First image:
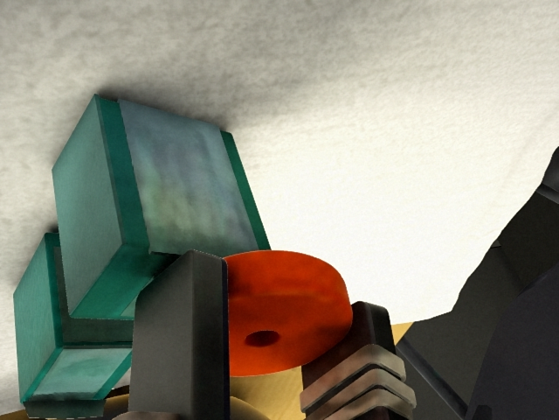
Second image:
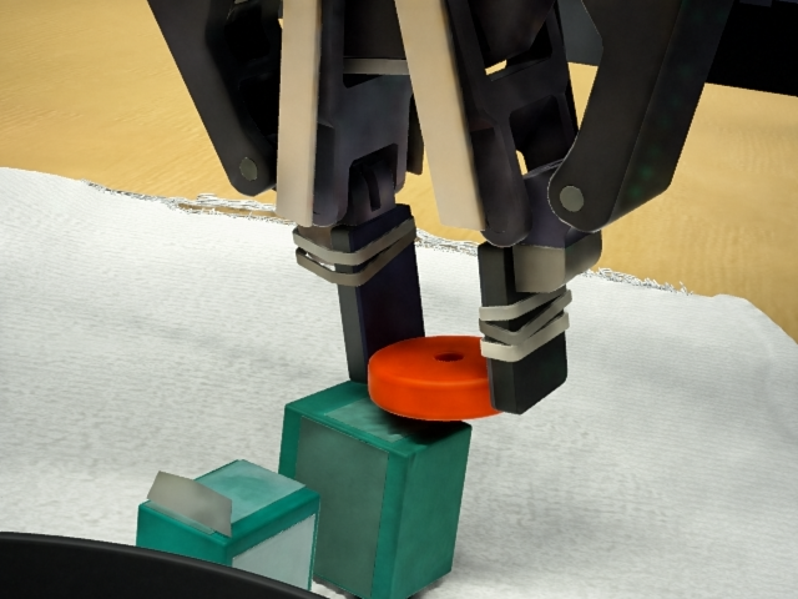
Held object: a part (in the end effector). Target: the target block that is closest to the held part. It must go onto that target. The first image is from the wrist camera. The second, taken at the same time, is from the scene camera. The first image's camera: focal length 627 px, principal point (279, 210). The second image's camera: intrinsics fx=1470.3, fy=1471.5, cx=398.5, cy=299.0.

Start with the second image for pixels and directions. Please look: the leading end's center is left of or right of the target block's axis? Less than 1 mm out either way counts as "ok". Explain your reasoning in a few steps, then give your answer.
Leading end at (449, 395), target block at (380, 410)
Gap along the axis ≈ 5.5 mm
Pushed straight on, it lands at (446, 418)
Its miss has a component of 66.9 px right
Scale that way ≈ 4.42 px/mm
Offset = 66.9 / 4.42 = 15.1 mm
Final answer: right
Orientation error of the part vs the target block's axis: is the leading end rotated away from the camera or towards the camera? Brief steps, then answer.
Leading end at (449, 395)
10 mm back along its center line: (448, 353)
If it were straight, that would be at (455, 354)
The difference has a component of 0.8 px away from the camera
At about 1.55 px/mm, that's 0.8 / 1.55 = 0.5 mm
Its back end leans asin(0.5 / 10) = 3° that way, so its leading end points towards the camera
Final answer: towards
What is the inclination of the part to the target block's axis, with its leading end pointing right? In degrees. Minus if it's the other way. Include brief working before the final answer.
Leading end at (449, 395)
10 mm back along its center line: (448, 353)
If it were straight, that would be at (455, 354)
The difference has a component of 6.6 px left
At about 4.48 px/mm, that's 6.6 / 4.48 = 1.5 mm
Its back end leans asin(1.5 / 10) = 9° that way, so its leading end points right
Final answer: 9
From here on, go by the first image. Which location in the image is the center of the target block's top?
(177, 293)
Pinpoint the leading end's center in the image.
(256, 297)
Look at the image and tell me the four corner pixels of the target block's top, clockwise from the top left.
(126, 247), (279, 265), (215, 327), (69, 322)
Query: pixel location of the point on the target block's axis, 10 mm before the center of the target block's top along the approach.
(187, 337)
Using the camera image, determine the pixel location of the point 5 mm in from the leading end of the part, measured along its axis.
(259, 319)
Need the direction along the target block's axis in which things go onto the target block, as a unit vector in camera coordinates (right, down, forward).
[-0.29, -0.79, 0.54]
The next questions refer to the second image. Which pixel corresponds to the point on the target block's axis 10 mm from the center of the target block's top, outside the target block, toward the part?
(385, 369)
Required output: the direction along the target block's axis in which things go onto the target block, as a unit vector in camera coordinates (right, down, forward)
[-0.12, 0.94, 0.32]
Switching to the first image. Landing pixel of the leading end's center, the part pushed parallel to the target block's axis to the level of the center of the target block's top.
(249, 275)
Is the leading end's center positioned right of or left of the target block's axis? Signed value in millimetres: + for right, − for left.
15.1
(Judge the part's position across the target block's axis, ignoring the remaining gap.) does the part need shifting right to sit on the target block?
no
